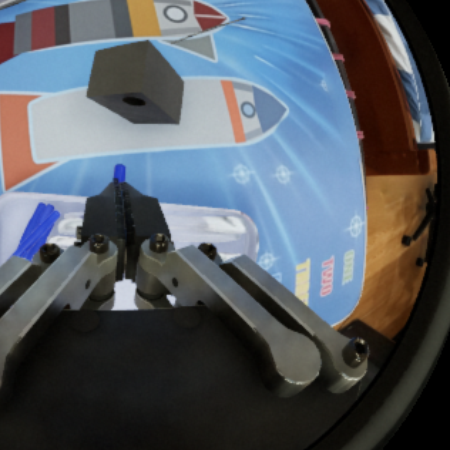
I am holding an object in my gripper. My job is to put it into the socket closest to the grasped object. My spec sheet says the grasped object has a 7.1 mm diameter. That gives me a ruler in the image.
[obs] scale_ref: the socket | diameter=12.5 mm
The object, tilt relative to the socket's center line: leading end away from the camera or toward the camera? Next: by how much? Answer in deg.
Hard to tell from this view: somewhere between 5° toward and 23° away. A closer look or another angle would help.

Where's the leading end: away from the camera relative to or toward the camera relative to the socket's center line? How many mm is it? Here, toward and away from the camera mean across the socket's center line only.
Hard to tell from this view: probably between 0.0 mm and 10.0 mm away. A closer look or another angle would help.

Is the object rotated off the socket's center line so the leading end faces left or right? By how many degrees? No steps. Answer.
5° left

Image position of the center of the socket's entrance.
(134, 101)

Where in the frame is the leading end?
(120, 164)

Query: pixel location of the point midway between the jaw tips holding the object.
(118, 185)

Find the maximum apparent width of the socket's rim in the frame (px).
24

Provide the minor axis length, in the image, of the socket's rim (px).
8

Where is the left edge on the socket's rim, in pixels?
(122, 99)

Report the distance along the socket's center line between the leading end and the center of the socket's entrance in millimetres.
34.5 mm

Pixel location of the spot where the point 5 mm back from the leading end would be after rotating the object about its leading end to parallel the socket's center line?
(118, 173)

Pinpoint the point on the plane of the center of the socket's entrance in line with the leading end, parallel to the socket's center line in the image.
(130, 102)
